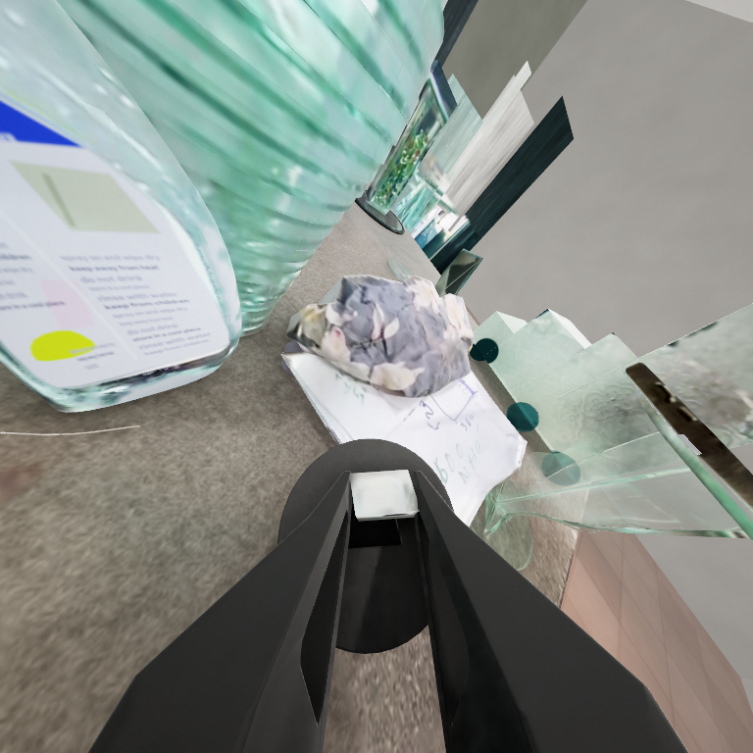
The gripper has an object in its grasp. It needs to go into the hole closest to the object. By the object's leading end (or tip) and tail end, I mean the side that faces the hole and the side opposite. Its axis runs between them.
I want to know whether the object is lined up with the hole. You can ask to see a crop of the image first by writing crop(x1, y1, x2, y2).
crop(290, 430, 450, 590)
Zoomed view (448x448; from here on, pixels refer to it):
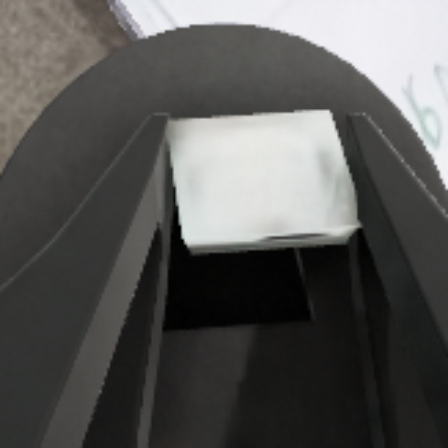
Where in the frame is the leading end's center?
(260, 194)
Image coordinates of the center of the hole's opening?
(216, 259)
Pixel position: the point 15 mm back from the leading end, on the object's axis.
(261, 174)
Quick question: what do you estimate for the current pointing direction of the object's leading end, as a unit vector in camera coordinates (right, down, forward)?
[0.01, 0.60, 0.80]
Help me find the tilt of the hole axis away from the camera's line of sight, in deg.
6°
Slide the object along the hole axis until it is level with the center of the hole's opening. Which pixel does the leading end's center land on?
(260, 195)
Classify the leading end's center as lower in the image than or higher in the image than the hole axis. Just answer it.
Higher
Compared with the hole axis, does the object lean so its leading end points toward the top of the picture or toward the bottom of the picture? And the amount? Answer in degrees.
Down, 1°
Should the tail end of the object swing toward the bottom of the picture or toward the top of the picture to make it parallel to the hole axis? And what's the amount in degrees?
Down, 1°
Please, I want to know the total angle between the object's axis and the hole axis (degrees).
2°
